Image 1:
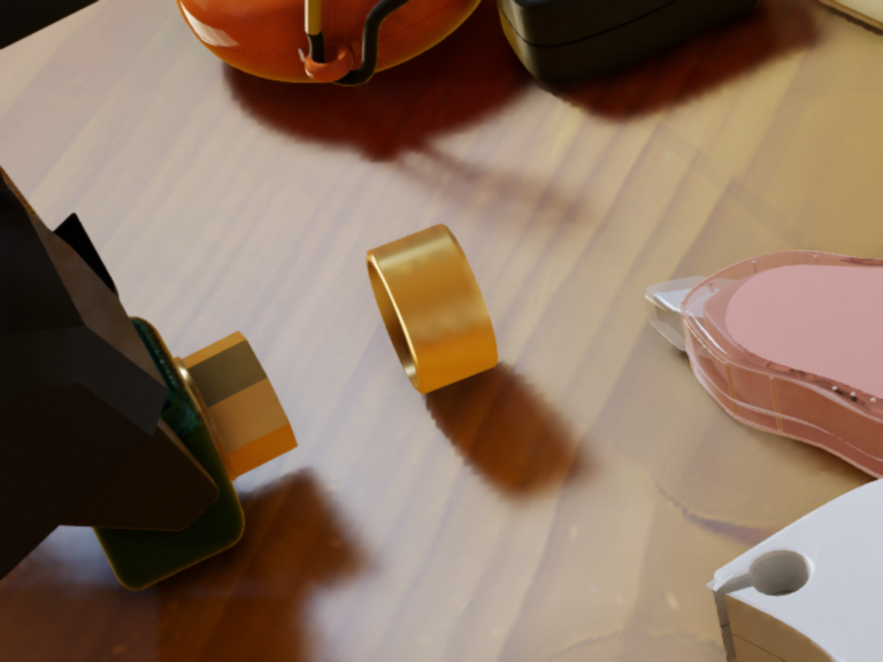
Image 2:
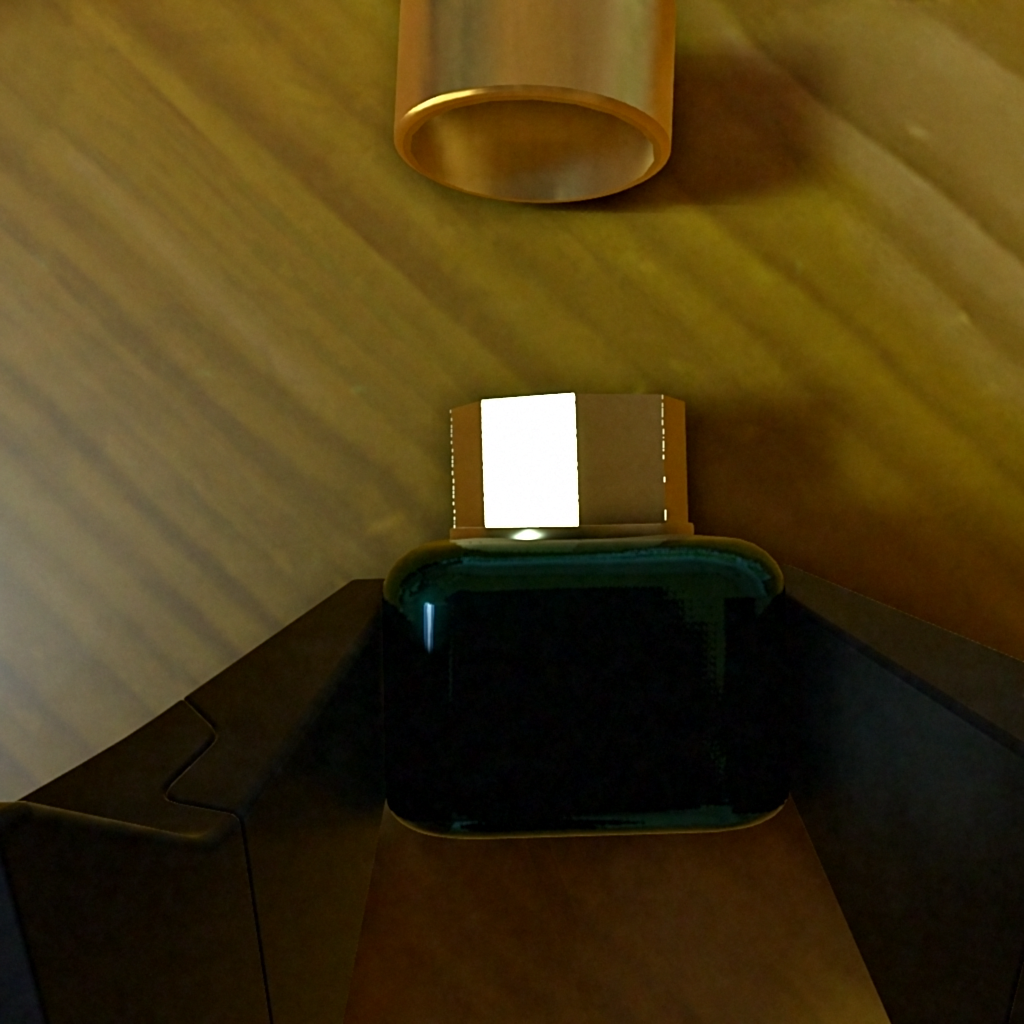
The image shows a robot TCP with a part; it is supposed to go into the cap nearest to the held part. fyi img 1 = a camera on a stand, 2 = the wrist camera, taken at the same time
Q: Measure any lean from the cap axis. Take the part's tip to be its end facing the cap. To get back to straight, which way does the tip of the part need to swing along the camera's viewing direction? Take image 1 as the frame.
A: Toward the camera

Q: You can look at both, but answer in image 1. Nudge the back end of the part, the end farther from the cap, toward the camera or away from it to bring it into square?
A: Away from it

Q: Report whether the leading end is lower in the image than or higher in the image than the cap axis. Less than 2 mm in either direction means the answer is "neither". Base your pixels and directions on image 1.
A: Lower

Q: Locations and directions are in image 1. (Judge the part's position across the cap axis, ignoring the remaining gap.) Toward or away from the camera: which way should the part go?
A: Away from the camera
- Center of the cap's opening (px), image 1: (392, 323)
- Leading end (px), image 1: (270, 387)
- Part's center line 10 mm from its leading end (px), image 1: (223, 409)
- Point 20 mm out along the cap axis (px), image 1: (298, 359)
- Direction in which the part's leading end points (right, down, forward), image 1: [0.89, -0.42, 0.15]
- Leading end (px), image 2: (567, 402)
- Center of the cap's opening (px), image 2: (531, 155)
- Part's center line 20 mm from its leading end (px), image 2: (571, 584)
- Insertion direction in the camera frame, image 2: [0.04, -1.00, 0.05]
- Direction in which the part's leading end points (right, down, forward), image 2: [-0.02, -1.00, 0.01]
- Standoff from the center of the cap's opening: 27.3 mm
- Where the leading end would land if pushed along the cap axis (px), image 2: (577, 158)
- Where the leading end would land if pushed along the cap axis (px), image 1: (400, 337)

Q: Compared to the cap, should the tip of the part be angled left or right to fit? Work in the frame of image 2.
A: Right.
